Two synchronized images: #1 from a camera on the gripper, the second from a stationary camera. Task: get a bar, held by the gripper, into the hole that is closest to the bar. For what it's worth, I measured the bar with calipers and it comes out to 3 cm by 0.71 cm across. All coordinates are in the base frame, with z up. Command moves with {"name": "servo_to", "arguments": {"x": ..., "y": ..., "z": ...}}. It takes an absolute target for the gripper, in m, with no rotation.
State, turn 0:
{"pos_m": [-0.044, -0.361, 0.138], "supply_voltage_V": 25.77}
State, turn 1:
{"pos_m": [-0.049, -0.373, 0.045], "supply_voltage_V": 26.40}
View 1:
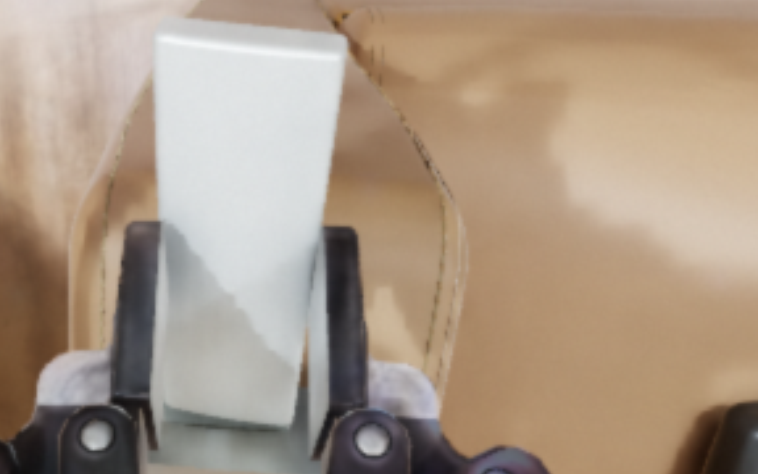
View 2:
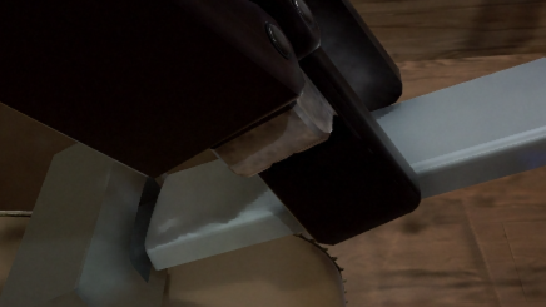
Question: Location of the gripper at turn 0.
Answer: [-0.044, -0.361, 0.138]
